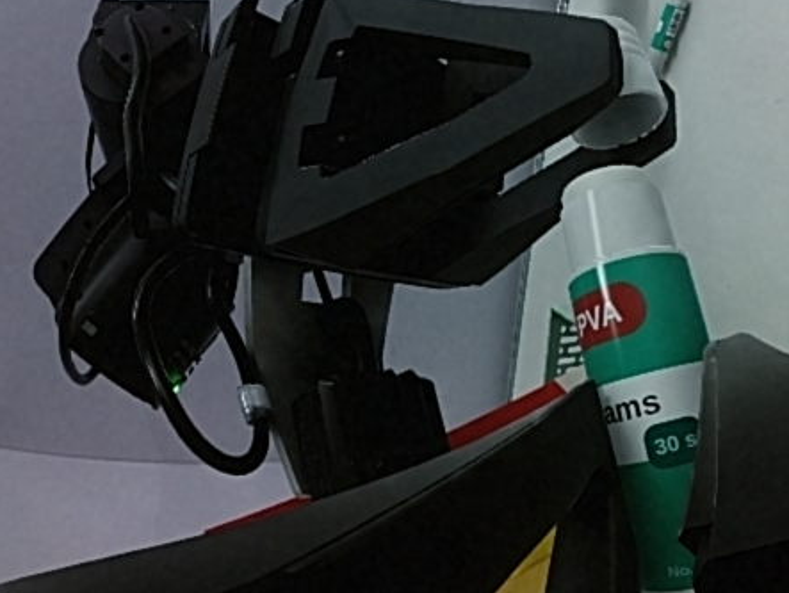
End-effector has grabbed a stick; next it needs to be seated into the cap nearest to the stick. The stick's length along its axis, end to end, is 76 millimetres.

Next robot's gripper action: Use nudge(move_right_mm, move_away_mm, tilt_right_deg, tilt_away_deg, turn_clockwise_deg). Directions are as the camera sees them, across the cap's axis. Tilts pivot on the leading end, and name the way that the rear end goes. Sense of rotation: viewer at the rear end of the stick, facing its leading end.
nudge(6.4, 6.4, 4, 1, 0)
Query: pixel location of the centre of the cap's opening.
(620, 121)
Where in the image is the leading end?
(606, 186)
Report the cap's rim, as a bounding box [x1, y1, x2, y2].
[576, 92, 663, 146]
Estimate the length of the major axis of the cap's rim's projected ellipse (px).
90 px
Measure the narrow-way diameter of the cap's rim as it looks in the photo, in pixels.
47 px
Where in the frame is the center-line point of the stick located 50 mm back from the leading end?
(679, 485)
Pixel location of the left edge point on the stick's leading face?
(562, 199)
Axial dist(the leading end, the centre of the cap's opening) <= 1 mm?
no
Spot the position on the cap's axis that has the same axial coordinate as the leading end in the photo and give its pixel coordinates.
(645, 188)
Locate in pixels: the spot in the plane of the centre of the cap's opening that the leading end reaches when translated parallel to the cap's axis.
(582, 115)
